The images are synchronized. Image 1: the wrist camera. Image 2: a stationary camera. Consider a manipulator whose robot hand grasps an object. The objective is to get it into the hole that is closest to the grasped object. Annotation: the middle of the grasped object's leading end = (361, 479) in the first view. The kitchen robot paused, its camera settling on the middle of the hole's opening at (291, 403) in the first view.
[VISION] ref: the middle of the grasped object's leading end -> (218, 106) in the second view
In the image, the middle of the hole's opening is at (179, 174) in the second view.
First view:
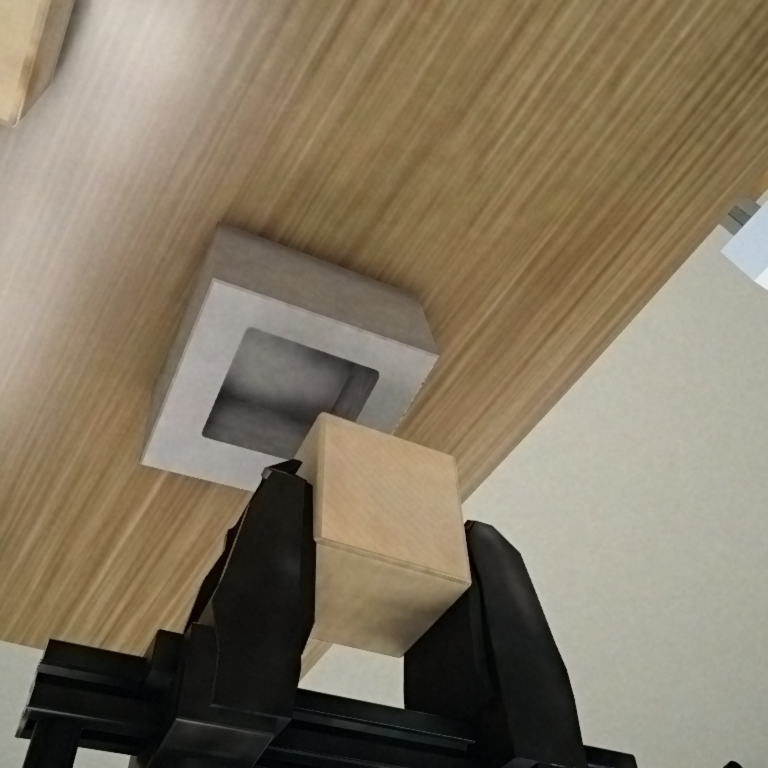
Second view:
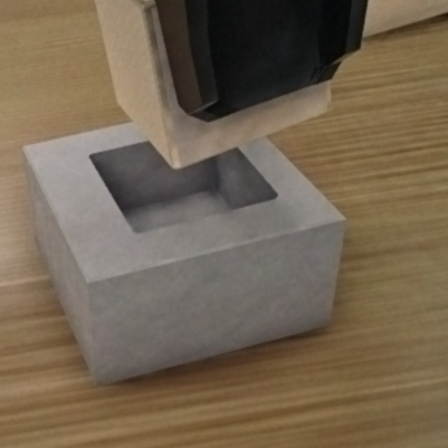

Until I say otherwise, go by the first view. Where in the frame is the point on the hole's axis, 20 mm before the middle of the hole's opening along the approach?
(295, 461)
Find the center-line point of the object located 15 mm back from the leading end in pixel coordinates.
(361, 537)
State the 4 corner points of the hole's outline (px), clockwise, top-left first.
(247, 325), (384, 370), (328, 470), (198, 436)
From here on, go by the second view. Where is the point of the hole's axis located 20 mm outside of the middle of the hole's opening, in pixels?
(180, 90)
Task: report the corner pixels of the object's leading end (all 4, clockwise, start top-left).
(115, 102), (255, 51), (338, 111), (174, 172)
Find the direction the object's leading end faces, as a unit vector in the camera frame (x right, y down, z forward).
[0.26, 0.75, 0.60]
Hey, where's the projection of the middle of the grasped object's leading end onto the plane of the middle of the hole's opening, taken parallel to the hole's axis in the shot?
(215, 207)
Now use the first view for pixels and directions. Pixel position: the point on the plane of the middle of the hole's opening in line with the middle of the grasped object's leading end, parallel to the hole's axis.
(349, 413)
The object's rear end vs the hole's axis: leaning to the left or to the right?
Left
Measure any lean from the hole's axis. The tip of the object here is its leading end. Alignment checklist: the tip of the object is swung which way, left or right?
right
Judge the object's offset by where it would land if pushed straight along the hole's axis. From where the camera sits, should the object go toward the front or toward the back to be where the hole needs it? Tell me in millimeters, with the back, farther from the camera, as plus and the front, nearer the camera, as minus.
-5 mm
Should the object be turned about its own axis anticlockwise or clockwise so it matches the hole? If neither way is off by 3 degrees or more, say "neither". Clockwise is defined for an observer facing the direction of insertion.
neither
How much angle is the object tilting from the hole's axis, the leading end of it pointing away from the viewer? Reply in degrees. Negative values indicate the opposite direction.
-6
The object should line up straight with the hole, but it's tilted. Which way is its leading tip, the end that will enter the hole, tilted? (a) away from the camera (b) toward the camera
b
